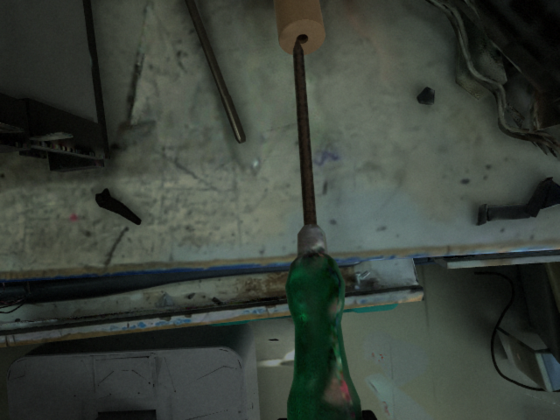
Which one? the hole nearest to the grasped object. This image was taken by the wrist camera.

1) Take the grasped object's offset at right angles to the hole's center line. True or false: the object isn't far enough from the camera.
True
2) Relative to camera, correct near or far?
Far
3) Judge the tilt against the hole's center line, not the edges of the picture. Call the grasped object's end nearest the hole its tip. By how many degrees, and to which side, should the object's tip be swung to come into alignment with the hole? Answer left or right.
3 degrees, left
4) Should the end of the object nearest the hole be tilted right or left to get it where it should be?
left
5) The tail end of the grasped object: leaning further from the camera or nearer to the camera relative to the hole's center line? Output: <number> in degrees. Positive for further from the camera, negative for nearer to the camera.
-1
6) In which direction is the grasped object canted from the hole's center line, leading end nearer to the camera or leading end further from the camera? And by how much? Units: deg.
1° further
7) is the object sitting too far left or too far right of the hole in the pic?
too far left
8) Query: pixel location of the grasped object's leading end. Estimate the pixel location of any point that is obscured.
(297, 41)
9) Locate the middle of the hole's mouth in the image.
(302, 39)
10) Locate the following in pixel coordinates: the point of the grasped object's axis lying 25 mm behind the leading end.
(300, 86)
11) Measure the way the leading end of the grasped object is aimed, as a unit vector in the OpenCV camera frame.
[-0.04, -0.93, 0.38]
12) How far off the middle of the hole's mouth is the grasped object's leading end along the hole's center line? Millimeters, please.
5.0 mm
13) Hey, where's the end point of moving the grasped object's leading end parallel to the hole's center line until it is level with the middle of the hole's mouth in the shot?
(295, 32)
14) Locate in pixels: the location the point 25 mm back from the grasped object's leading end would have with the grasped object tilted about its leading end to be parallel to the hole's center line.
(304, 86)
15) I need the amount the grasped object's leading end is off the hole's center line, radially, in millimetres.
5.2
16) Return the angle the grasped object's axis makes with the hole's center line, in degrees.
3
